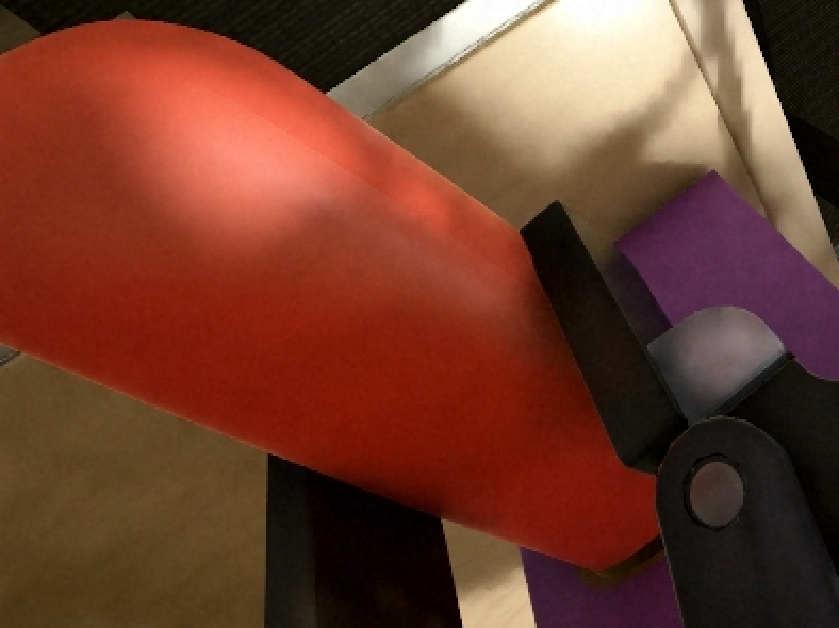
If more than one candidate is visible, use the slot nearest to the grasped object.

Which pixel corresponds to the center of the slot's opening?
[668, 479]
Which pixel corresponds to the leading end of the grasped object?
[657, 475]
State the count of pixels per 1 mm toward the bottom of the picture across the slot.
5.3
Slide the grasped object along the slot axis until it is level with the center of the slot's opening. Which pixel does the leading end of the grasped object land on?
[665, 481]
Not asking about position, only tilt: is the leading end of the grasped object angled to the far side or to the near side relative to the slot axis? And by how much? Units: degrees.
4° to the near side
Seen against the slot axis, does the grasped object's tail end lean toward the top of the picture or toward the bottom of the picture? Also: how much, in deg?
4° down
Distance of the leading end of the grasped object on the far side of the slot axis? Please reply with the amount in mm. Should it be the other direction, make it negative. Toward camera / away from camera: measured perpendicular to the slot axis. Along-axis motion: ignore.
0.1
